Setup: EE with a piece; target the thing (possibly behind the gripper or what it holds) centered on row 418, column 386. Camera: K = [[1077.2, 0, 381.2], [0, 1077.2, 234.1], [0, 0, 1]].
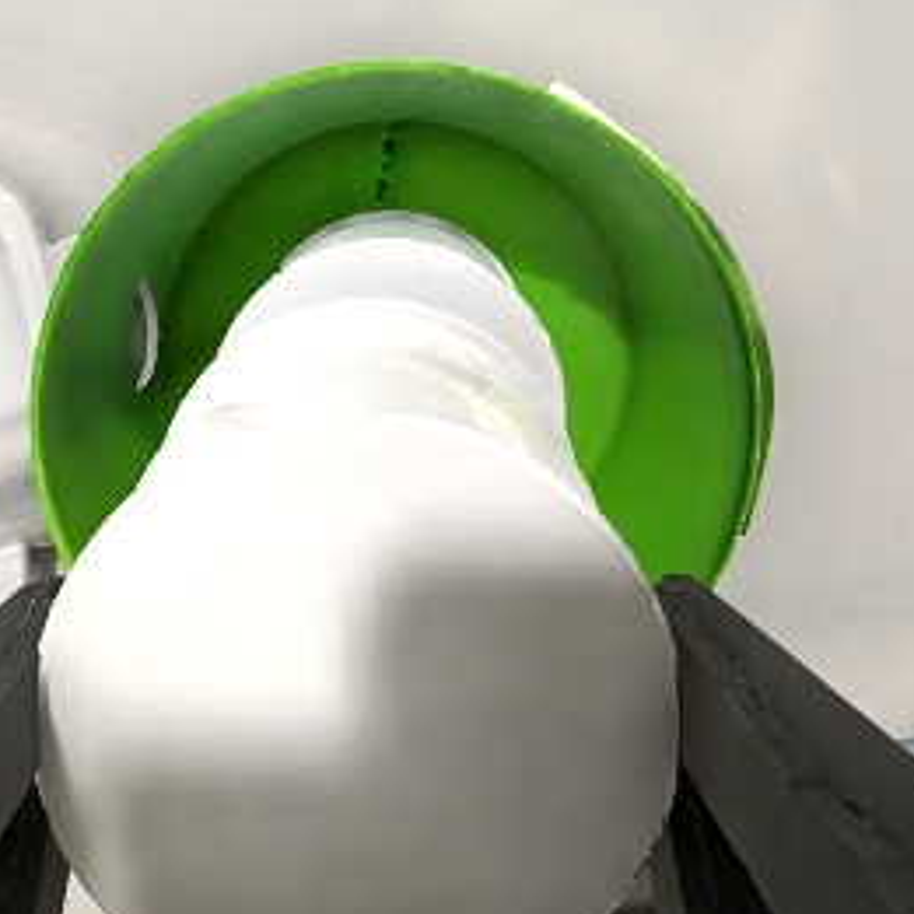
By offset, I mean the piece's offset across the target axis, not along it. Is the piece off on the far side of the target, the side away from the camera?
Yes
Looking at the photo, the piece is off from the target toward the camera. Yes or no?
No
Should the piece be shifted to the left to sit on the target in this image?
No
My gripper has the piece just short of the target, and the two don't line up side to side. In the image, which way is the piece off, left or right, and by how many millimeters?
Left, 1.6 mm
